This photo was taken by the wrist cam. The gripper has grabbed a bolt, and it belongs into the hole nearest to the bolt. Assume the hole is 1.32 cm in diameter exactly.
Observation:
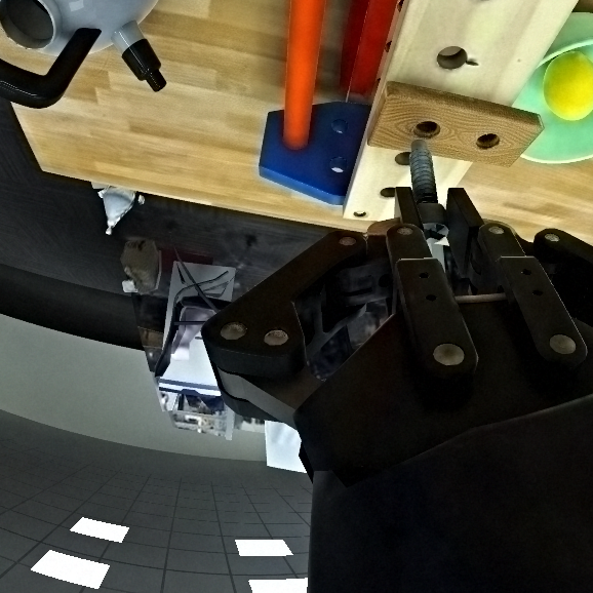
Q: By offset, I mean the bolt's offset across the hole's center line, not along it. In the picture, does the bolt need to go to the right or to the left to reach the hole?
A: It needs to go to the right.
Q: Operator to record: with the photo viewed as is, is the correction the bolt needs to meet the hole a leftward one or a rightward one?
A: Rightward
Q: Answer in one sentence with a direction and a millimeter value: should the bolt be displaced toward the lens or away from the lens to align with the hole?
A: It should be displaced 2.0 mm toward the lens.
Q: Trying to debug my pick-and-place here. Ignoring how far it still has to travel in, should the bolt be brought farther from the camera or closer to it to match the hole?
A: Closer
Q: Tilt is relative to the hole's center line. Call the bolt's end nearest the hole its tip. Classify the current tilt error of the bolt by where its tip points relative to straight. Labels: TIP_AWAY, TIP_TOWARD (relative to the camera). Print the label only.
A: TIP_AWAY
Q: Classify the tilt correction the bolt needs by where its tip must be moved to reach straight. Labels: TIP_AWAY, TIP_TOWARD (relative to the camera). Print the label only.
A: TIP_TOWARD
